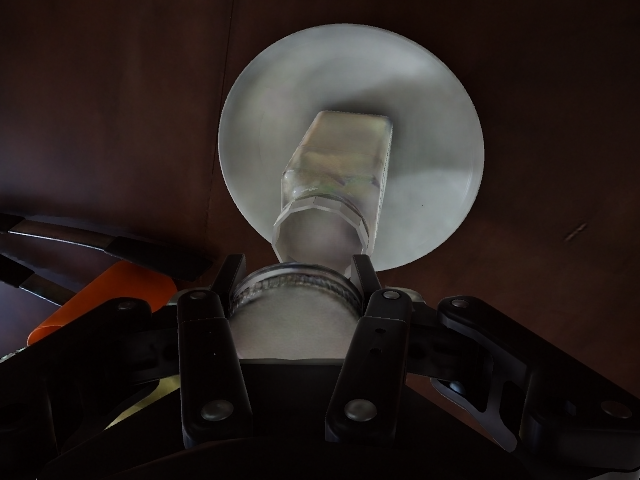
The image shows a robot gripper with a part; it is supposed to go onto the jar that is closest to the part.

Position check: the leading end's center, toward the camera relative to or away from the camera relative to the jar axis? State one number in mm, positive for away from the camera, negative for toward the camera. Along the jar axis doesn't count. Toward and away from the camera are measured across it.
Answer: -2
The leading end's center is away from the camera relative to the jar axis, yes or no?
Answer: No
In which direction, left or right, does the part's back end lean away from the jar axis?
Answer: Right
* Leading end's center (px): (296, 314)
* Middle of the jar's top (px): (318, 246)
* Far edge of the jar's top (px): (306, 281)
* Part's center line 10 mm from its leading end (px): (295, 337)
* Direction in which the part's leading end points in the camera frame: [0.00, -0.57, 0.82]
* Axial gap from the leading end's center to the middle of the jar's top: 40 mm
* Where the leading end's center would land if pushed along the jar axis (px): (320, 244)
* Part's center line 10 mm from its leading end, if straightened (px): (289, 337)
